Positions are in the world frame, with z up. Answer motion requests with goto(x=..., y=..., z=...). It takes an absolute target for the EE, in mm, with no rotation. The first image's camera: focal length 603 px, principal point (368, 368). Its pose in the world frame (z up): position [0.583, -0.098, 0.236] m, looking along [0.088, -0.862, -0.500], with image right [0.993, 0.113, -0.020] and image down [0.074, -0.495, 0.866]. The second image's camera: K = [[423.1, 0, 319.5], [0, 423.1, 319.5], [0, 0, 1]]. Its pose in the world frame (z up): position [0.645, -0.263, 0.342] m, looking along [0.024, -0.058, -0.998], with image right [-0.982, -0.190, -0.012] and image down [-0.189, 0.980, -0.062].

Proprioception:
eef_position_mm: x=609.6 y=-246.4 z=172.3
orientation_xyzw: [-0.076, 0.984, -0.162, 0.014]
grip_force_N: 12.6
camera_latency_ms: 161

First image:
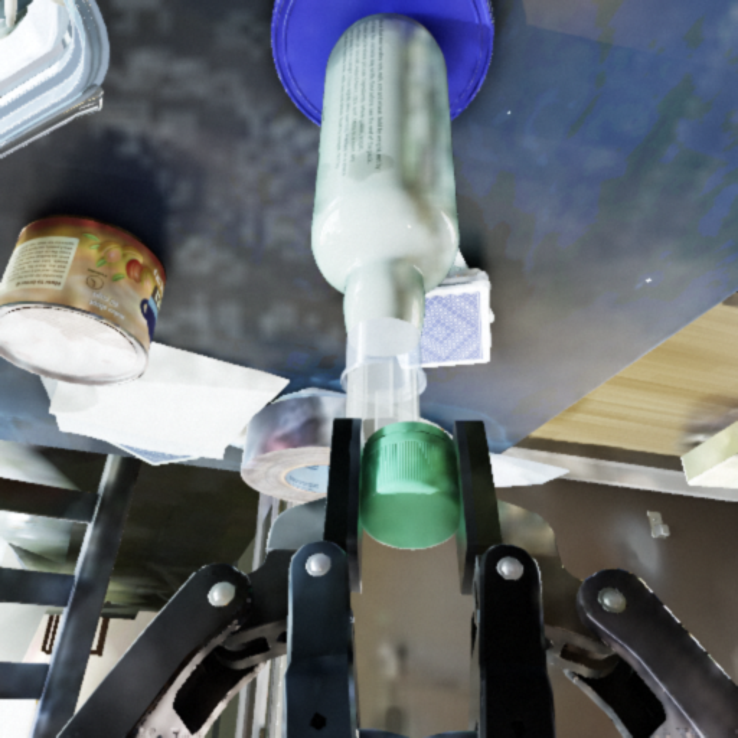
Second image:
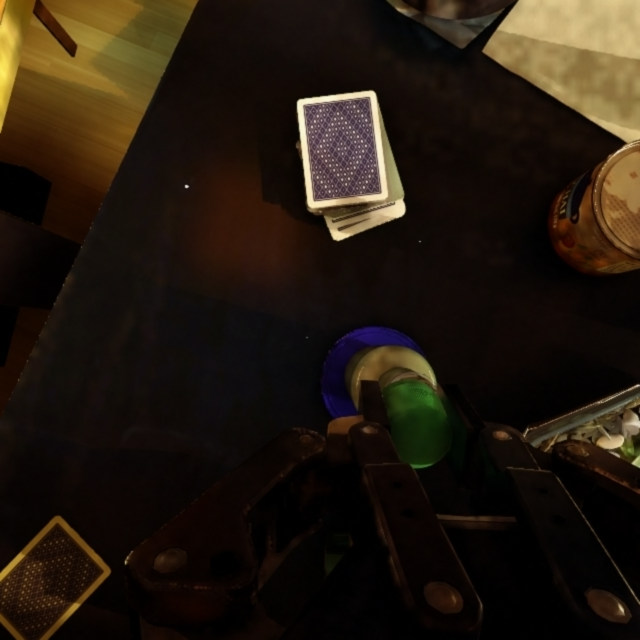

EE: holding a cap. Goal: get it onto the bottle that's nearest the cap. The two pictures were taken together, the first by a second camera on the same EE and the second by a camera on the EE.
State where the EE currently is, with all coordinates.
x=609.6 y=-246.4 z=172.3
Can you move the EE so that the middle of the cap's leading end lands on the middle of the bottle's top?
goto(x=602.8, y=-248.3, z=165.1)
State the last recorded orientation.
[-0.076, 0.984, -0.162, 0.014]
